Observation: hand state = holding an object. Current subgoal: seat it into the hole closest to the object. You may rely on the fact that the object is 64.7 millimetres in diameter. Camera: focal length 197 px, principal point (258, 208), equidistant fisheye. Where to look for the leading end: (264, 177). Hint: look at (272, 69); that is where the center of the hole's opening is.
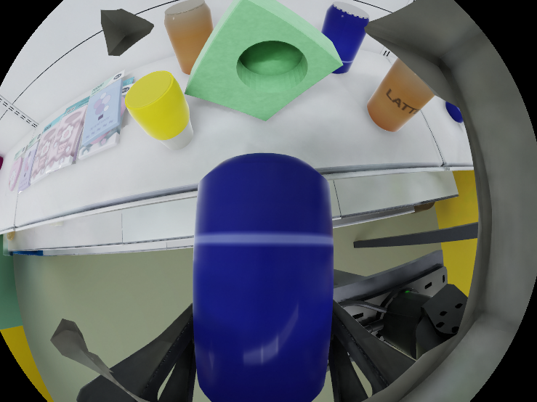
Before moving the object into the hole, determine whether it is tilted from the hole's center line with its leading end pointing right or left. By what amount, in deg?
1 degree right

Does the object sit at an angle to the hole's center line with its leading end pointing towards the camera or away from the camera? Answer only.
Away

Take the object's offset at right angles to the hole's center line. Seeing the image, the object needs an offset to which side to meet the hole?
The right

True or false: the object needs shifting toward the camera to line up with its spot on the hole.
False

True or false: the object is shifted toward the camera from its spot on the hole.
True
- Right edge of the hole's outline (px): (307, 69)
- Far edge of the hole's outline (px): (273, 92)
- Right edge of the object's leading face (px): (316, 177)
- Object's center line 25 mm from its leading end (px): (263, 226)
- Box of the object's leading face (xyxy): [210, 151, 317, 193]
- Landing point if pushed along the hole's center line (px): (260, 47)
